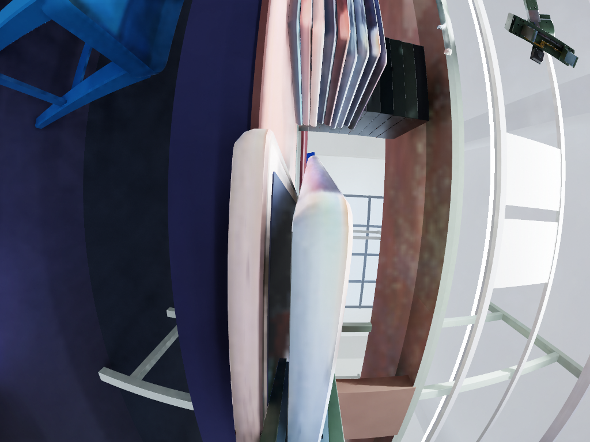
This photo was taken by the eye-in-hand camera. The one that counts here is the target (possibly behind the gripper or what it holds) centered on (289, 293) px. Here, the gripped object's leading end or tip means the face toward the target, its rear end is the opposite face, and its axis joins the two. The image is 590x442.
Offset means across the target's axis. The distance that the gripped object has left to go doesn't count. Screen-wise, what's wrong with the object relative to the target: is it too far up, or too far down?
It's too far up on the screen.
